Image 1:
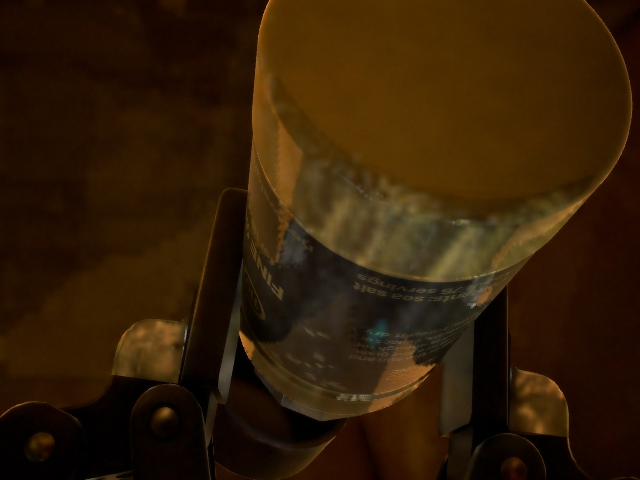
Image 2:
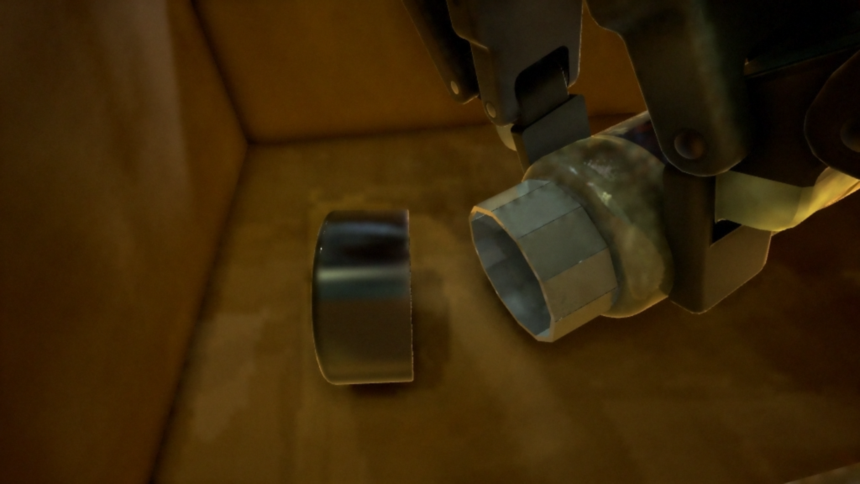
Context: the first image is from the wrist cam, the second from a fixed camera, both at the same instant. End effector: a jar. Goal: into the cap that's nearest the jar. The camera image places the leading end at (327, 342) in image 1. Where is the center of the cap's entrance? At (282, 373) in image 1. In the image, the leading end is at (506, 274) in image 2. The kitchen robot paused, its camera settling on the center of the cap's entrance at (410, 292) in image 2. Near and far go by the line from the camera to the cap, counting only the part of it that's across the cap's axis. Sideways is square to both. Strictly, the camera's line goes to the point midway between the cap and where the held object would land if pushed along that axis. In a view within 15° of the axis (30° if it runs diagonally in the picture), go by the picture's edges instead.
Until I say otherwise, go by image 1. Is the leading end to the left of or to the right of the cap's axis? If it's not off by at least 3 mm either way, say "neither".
right

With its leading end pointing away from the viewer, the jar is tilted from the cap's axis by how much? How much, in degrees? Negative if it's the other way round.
24

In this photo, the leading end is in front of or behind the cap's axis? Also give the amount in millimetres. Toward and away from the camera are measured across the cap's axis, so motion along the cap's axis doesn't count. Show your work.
Image 1: leading end at (327, 342), cap at (282, 373)
Image 2: leading end at (506, 274), cap at (410, 292)
Let g be the gap along the axis, d the offset away from image 1's camera, and s the offset to the right in image 1
s ≈ 4.2 mm
In image 1 it looks 12.5 mm out along the axis: 0.65 g + 0.76 d - 0.01 s = 12.5
In image 2 it looks 24.3 mm out along the axis: 1.0 g = 24.3
Solving: g = 24.3 mm, d = -4.3 mm
=> 4.3 mm in front

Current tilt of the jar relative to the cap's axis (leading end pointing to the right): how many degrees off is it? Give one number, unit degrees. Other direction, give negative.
6
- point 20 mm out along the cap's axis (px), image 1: (314, 332)
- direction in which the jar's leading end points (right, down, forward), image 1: [-0.13, 0.47, 0.87]
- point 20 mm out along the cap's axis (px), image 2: (486, 289)
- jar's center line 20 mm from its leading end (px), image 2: (571, 239)
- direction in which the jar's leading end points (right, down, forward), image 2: [-0.89, 0.44, -0.14]
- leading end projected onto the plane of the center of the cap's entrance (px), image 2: (410, 277)
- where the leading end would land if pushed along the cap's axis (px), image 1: (286, 393)

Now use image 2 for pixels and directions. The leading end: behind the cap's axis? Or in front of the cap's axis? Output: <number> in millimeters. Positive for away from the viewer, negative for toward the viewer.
-4.8

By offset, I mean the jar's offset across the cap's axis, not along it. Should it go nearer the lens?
No
